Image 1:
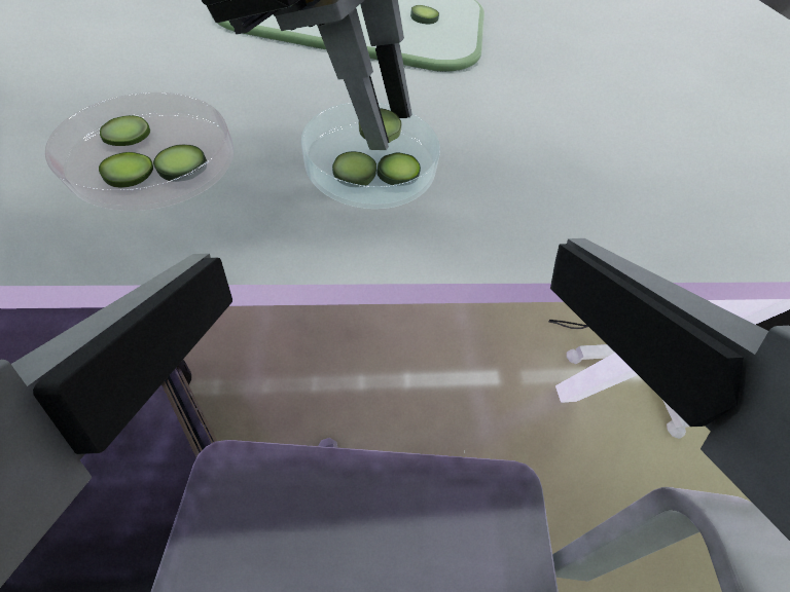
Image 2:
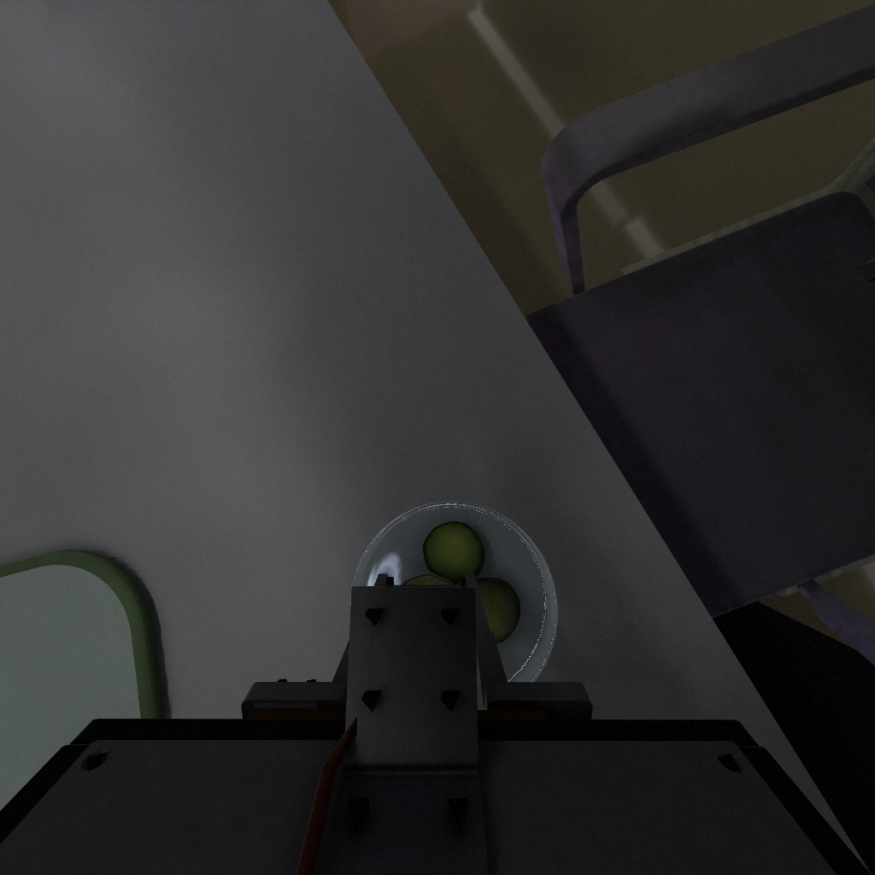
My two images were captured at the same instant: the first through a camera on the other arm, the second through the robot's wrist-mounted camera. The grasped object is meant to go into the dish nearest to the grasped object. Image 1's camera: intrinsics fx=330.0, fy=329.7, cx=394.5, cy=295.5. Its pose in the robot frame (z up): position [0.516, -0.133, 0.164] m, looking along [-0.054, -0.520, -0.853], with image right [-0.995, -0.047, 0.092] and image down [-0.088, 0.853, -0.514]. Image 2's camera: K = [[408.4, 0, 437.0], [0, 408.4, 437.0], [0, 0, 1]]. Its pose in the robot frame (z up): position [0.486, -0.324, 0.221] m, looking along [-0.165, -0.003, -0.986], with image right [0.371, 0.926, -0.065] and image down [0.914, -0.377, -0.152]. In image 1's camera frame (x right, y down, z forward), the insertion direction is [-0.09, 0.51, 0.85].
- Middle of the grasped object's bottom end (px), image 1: [380, 129]
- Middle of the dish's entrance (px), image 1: [372, 139]
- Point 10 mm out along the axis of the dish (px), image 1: [372, 126]
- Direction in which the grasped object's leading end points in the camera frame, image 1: [-0.07, 0.46, 0.88]
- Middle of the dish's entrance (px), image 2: [451, 607]
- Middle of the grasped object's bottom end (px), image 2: [426, 605]
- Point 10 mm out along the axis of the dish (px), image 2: [451, 612]
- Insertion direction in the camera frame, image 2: [0.07, 0.15, 0.99]
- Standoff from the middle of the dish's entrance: 2.3 mm
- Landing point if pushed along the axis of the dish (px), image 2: [426, 604]
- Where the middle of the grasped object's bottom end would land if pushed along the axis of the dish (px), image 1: [380, 132]
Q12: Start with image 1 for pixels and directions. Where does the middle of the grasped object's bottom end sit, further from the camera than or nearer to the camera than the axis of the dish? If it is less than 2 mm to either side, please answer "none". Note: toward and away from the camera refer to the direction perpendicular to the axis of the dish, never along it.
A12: Further
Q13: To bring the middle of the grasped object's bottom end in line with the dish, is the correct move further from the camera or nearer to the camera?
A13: Nearer
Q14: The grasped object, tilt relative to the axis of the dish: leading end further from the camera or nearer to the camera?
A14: Further
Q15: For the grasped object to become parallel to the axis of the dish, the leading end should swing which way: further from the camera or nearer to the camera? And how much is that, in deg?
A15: 4 deg nearer
